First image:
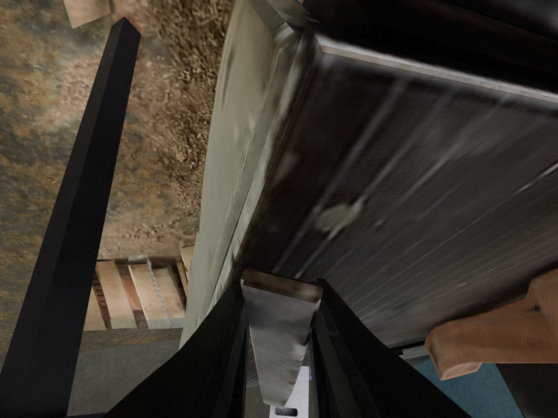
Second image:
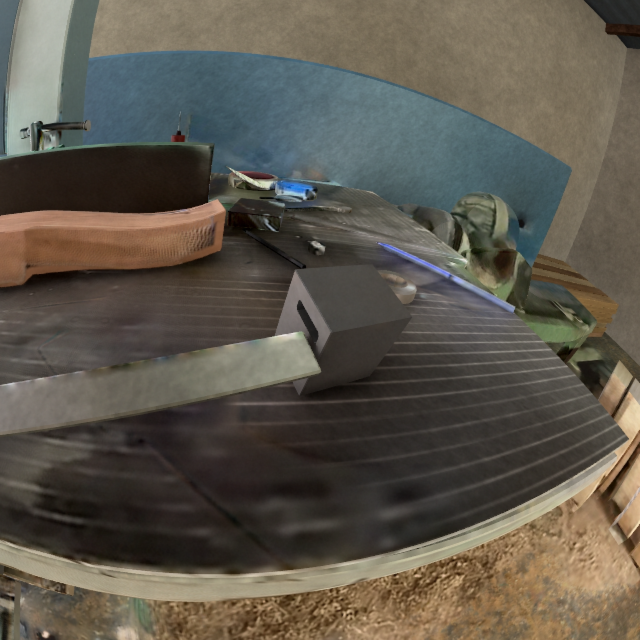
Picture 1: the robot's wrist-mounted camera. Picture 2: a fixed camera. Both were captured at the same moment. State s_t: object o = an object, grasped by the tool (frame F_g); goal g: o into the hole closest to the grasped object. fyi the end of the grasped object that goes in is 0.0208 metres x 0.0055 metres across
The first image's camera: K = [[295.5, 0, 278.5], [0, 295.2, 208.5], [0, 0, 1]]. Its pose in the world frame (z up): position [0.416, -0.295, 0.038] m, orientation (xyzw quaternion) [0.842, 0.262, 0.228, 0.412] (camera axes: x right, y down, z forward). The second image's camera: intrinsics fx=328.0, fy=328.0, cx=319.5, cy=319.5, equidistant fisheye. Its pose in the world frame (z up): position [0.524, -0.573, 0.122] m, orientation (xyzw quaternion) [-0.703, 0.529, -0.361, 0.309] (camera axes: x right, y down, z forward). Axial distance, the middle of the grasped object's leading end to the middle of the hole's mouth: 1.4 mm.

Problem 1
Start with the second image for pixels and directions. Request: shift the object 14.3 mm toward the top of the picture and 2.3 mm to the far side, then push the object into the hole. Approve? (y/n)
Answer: No. Swing the object's back end 4° to the near side, pivoting on its leading end. Turn it 11° counterclockwise, as seen from its back end. Then make that move, and slide it straight in.
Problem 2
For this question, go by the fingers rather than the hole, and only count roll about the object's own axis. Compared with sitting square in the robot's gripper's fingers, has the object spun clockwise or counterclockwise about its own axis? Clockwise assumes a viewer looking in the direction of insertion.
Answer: Clockwise
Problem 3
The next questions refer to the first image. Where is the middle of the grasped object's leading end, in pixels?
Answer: (273, 403)
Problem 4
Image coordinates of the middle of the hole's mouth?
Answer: (286, 411)
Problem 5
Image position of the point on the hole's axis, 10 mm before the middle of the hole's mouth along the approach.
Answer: (286, 411)
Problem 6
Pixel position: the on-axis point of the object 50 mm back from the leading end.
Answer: (273, 396)
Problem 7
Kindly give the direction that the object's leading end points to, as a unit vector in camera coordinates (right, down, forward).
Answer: [-0.02, 0.62, 0.78]
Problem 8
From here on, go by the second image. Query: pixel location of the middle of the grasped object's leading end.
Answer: (312, 352)
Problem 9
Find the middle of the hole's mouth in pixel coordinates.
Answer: (307, 320)
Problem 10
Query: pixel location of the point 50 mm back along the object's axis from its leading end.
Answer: (198, 379)
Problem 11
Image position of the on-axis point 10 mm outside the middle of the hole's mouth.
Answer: (286, 324)
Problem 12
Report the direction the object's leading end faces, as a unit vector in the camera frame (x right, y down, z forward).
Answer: [0.88, -0.18, 0.43]
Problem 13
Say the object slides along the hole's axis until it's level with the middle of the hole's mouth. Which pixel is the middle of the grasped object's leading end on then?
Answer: (315, 352)
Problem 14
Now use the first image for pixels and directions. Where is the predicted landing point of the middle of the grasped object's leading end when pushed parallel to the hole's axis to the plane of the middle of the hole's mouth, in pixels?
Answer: (273, 403)
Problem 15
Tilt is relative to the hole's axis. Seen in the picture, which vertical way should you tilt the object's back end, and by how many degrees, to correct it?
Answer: Down, 4°
